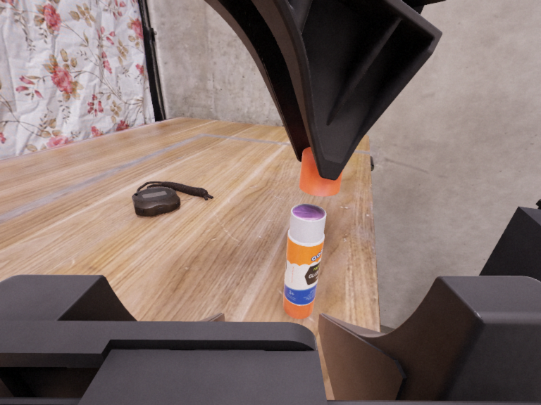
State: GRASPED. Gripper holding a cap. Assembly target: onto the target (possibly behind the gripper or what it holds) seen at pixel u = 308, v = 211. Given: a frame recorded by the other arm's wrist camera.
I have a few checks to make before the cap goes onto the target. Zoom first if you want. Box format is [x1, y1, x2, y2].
[270, 150, 370, 250]
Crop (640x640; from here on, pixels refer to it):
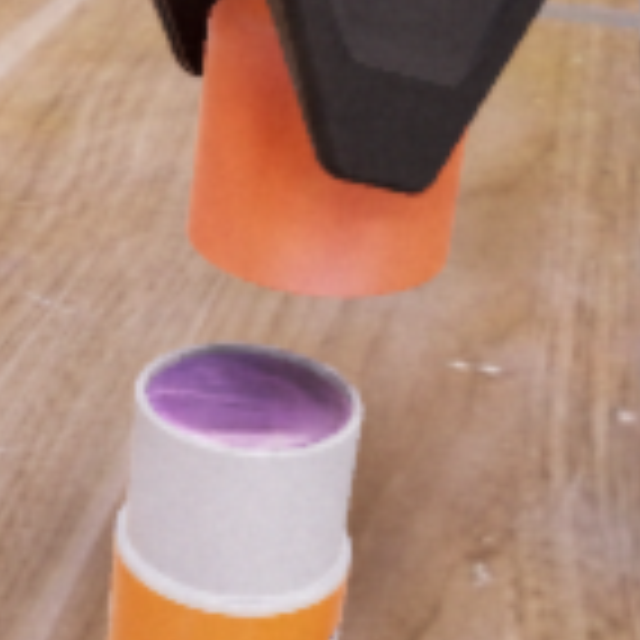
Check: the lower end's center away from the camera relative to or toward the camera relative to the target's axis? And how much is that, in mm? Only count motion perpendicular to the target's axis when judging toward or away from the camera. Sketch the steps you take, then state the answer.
Lower end at x=315, y=239, target at x=248, y=394
Gap along the axis ≈ 17.8 mm
Pushed straight on, it lands at x=296, y=384
Its miss has a component of 15.9 px away from the camera
Scale that way ≈ 4.46 px/mm
Offset = 15.9 / 4.46 = 3.6 mm
Answer: away, 3.6 mm
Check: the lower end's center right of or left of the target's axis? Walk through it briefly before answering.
Lower end at x=315, y=239, target at x=248, y=394
Gap along the axis ≈ 17.8 mm
Pushed straight on, it lands at x=296, y=384
Its miss has a component of 46.4 px right
Scale that way ≈ 9.25 px/mm
Offset = 46.4 / 9.25 = 5.0 mm
Answer: right
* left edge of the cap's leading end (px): x=187, y=224
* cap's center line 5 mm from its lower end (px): x=321, y=195
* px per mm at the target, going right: 9.3
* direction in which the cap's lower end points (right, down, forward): [-0.03, 0.87, 0.49]
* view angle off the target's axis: 60 degrees
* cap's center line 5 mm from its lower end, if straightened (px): x=321, y=195
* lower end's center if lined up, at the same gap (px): x=265, y=247
